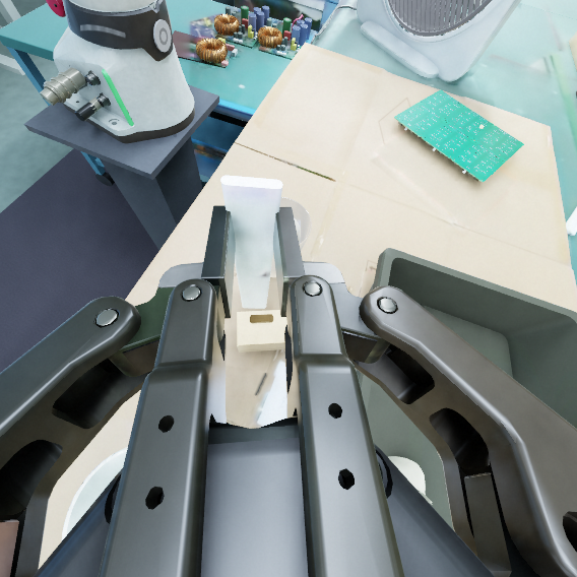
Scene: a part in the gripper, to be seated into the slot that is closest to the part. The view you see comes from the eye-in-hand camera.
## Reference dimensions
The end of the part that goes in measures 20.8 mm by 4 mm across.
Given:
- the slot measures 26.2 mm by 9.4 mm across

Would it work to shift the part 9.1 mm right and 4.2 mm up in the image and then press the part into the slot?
No. Roll the part 3.1° counterclockwise, as seen from its rear end. Then make that move, and push it straight in.

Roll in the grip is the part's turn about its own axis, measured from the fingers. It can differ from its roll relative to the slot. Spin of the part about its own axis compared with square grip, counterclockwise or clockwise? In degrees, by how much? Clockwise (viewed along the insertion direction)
clockwise, 1.9°
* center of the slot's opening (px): (261, 318)
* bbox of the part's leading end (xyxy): [242, 303, 266, 308]
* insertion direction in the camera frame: [-0.10, 0.43, 0.90]
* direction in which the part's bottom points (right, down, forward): [-0.09, 0.42, 0.90]
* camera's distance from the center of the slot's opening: 28.4 cm

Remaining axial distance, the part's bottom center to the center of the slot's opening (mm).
Hard to tell when looking along the axis: probably 48 to 77 mm. A look from the side would settle it.
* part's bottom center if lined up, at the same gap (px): (264, 301)
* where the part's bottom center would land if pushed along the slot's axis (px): (253, 322)
